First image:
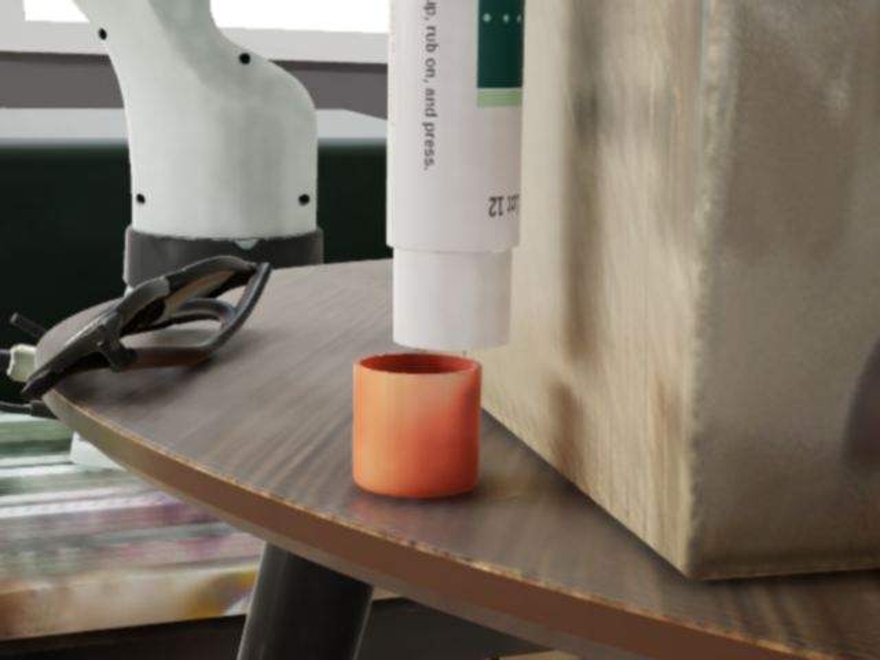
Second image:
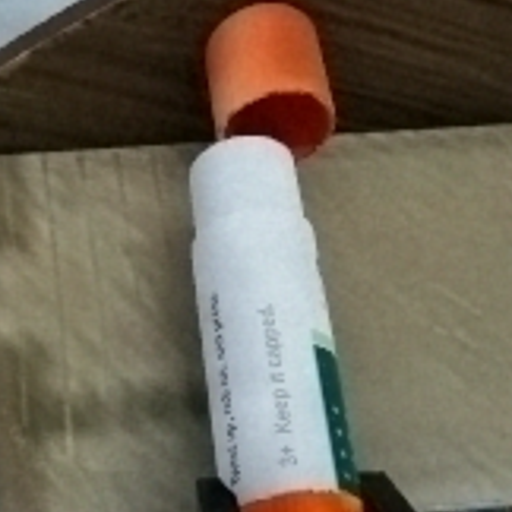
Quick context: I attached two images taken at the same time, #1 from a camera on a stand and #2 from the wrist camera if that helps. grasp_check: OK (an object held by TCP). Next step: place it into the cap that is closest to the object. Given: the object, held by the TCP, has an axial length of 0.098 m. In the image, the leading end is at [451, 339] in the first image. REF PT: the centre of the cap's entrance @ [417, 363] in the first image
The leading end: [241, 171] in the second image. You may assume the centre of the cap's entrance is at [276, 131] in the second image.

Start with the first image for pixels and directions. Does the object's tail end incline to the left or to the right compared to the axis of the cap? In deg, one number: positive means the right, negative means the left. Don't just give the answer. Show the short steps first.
Leading end at [451, 339]
50 mm back along its center line: [455, 87]
If it were straight, that would be at [456, 87]
The difference has a component of 1.4 px to the left
At about 5.12 px/mm, that's 1.4 / 5.12 = 0.3 mm
Its tail end leans asin(0.3 / 50) = 0° that way
Answer: 0
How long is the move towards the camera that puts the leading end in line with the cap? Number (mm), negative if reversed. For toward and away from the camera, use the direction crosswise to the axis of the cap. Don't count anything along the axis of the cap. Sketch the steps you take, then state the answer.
The first image: leading end at [451, 339], cap at [417, 363]
The second image: leading end at [241, 171], cap at [276, 131]
Let g be the gap along the axis, d the offset away from the first image's camera, and s the offset to the right in the first image
s ≈ 6.8 mm
In the first image it looks 4.9 mm out along the axis: 0.98 g + 0.17 d = 4.9
In the second image it looks -9.2 mm across the axis (right is positive): 0.88 d - 0.48 s = -9.2
Solving: g = 6.2 mm, d = -6.7 mm
Answer: -6.7
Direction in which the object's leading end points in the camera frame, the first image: [-0.01, 0.98, 0.17]
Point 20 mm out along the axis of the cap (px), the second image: [290, 206]
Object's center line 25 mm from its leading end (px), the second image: [255, 266]
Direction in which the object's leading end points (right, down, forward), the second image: [-0.09, -0.92, 0.38]
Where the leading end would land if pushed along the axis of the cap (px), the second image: [237, 149]
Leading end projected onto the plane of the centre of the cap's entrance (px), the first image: [451, 370]
